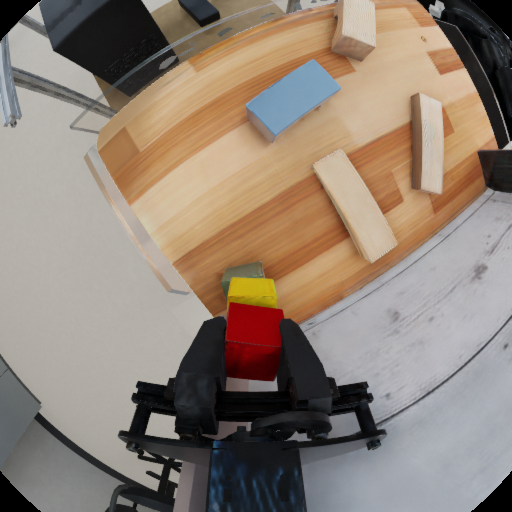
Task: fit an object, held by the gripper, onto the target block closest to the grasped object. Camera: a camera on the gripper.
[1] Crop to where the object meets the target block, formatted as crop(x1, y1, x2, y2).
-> crop(210, 280, 310, 380)
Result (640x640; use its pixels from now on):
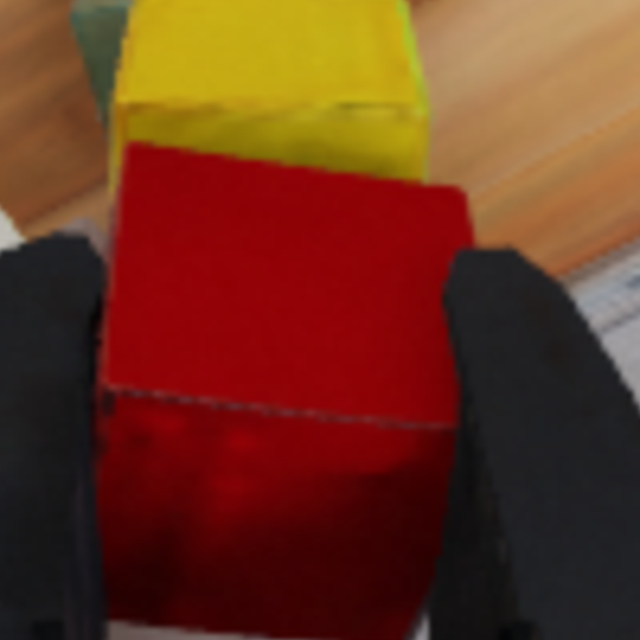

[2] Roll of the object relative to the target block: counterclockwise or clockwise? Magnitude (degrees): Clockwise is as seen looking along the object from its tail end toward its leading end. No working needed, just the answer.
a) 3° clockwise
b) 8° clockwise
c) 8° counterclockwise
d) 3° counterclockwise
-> b

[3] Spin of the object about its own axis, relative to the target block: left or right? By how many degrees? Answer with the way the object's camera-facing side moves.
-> right, 8°

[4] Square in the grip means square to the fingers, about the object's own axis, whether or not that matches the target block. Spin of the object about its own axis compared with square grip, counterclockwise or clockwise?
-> clockwise

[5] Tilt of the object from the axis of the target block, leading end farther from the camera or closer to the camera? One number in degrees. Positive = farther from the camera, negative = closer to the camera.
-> -8

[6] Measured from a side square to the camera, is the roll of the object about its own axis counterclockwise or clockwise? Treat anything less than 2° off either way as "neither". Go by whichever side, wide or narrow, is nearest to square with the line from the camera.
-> clockwise
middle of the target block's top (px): [267, 245]
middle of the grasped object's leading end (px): [266, 284]
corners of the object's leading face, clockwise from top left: [122, 136], [466, 185], [391, 407], [85, 368]
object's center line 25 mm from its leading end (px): [269, 498]
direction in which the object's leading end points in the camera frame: [-0.02, -0.42, 0.91]
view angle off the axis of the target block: 32°
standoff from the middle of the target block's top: 6.1 mm
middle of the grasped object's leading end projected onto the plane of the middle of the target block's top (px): [266, 248]
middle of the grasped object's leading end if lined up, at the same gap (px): [267, 281]
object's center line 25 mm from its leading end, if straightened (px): [267, 466]
